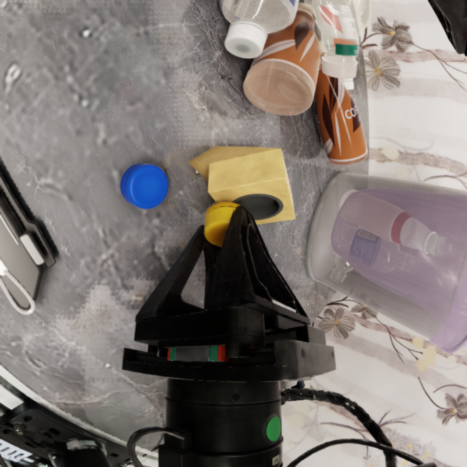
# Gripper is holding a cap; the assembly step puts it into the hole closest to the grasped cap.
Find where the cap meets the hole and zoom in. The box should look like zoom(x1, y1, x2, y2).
zoom(140, 140, 300, 300)
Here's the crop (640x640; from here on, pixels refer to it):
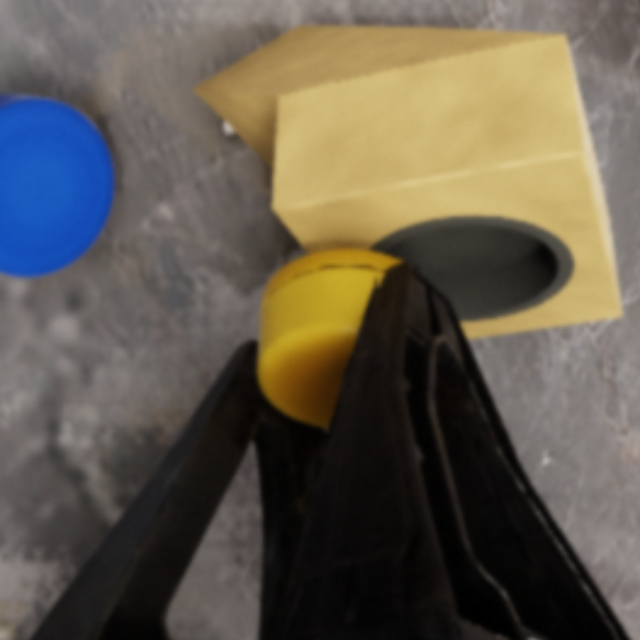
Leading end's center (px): [348, 307]
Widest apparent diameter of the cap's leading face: 175 px
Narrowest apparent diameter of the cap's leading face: 111 px
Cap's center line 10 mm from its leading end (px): [347, 353]
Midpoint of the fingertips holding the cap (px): [342, 324]
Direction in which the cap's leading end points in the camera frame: [0.00, -0.82, 0.58]
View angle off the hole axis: 61°
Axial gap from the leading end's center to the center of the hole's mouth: 8.0 mm
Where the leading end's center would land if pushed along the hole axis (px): [349, 267]
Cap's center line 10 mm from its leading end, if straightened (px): [348, 360]
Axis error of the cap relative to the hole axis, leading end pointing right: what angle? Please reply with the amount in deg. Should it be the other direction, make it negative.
0
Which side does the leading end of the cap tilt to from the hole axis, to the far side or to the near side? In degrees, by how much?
12° to the far side
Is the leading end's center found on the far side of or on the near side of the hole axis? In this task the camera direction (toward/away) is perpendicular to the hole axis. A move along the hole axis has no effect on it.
Near side
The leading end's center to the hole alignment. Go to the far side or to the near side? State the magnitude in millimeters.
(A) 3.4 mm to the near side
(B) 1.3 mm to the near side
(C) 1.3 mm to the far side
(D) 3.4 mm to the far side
D
